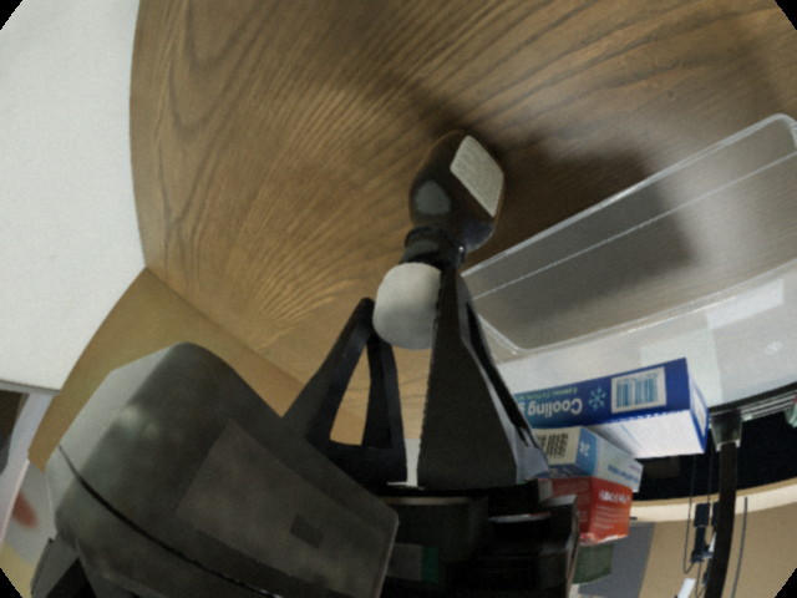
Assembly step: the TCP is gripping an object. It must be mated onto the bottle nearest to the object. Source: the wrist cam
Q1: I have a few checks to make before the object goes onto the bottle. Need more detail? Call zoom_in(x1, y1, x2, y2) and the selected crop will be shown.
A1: zoom_in(330, 240, 460, 370)
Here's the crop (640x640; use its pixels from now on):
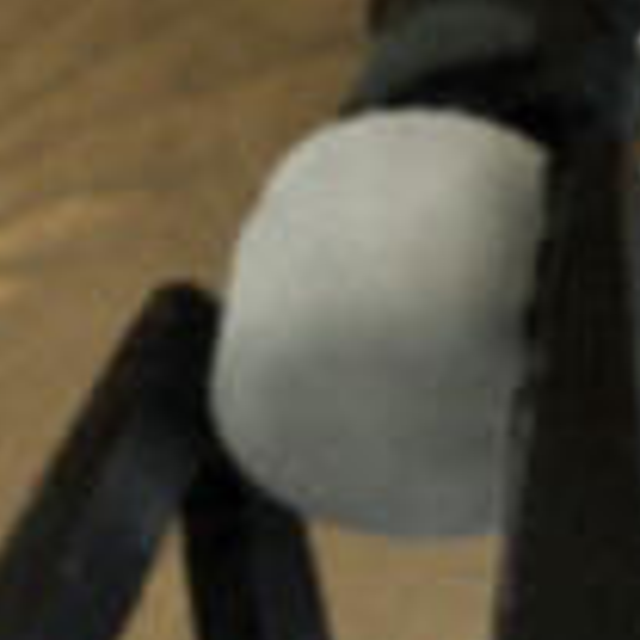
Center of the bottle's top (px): (467, 168)
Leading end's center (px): (430, 241)
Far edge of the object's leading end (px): (388, 351)
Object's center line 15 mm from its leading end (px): (409, 375)
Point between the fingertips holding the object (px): (408, 249)
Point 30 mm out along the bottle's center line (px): (347, 449)
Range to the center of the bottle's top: 14.1 cm
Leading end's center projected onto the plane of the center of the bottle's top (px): (460, 171)
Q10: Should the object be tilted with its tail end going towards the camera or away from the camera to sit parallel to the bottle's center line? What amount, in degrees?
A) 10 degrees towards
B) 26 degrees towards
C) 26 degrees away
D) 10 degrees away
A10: D
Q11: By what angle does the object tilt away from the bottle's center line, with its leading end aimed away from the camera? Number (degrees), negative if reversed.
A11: 10
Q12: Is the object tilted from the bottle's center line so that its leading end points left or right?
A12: Left
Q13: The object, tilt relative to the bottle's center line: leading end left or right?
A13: Left
